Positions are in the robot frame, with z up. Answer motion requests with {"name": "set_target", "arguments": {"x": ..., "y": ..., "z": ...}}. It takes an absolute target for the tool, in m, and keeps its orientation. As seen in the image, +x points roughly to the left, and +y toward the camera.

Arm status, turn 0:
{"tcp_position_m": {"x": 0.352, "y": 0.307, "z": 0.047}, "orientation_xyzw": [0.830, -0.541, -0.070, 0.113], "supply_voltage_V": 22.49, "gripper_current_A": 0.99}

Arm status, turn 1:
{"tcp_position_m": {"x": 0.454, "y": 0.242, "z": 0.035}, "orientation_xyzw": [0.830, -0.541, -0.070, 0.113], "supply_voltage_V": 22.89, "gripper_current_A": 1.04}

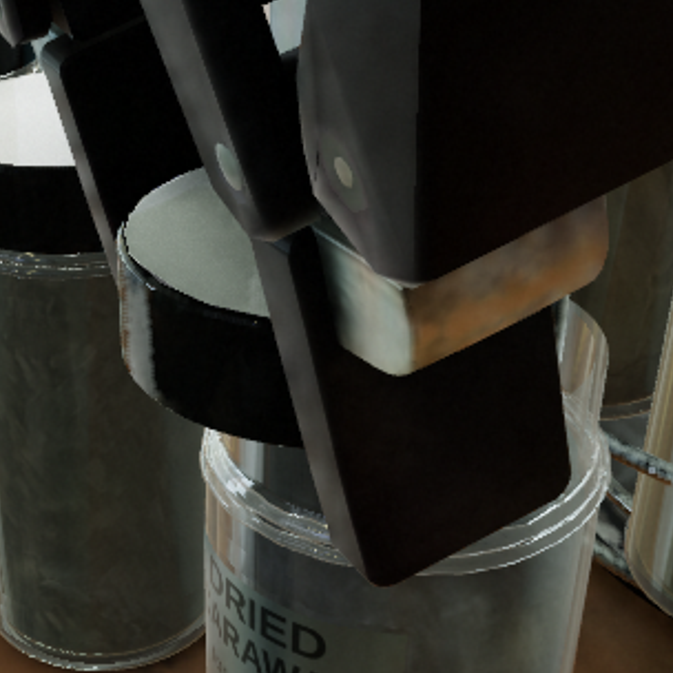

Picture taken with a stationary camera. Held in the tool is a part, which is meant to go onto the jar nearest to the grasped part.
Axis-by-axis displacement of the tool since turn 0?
{"x": 0.102, "y": -0.065, "z": -0.012}
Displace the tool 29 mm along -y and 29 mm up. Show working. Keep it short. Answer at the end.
Now at {"x": 0.454, "y": 0.242, "z": 0.035}
Move by {"x": 0.000, "y": -0.029, "z": 0.029}
x: 0.454 + 0.000 = 0.454
y: 0.242 - 0.029 = 0.213
z: 0.035 + 0.029 = 0.064
Answer: {"name": "set_target", "arguments": {"x": 0.454, "y": 0.213, "z": 0.064}}
